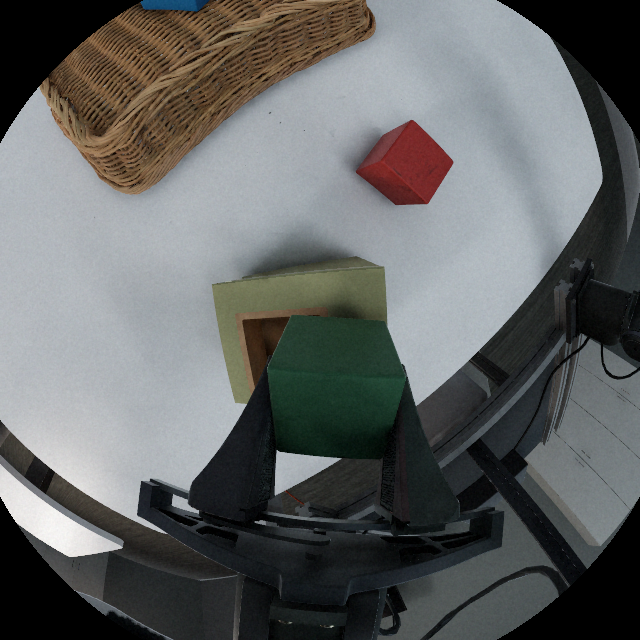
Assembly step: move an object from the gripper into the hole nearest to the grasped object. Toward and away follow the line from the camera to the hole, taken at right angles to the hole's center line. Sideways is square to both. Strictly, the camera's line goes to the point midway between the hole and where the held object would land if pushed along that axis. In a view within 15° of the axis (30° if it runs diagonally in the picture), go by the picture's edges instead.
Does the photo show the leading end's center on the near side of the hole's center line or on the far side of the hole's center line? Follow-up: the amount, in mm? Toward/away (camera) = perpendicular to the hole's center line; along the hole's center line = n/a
near side, 20.3 mm

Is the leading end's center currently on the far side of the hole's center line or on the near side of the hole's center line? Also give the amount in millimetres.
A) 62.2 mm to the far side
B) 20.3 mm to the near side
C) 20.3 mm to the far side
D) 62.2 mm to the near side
B

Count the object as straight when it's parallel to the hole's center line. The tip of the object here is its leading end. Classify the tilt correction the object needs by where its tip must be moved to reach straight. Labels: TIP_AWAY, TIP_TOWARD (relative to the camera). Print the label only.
TIP_AWAY

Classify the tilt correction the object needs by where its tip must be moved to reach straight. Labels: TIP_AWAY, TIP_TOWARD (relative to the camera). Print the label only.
TIP_AWAY

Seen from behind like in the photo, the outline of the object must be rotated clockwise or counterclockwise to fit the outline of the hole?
counterclockwise

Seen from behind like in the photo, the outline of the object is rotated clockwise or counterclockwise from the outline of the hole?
clockwise

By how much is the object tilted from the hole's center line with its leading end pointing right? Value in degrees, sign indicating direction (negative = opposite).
-8

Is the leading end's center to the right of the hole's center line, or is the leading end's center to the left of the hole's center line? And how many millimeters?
right, 26.8 mm

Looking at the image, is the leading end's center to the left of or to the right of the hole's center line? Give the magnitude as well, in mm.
right, 26.8 mm
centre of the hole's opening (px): (284, 356)
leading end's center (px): (335, 357)
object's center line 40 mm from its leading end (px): (332, 406)
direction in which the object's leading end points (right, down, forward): [0.09, -0.39, 0.91]
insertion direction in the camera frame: [0.16, -0.23, 0.96]
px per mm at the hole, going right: 1.6
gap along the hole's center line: 11.0 mm
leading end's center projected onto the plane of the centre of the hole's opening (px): (337, 351)
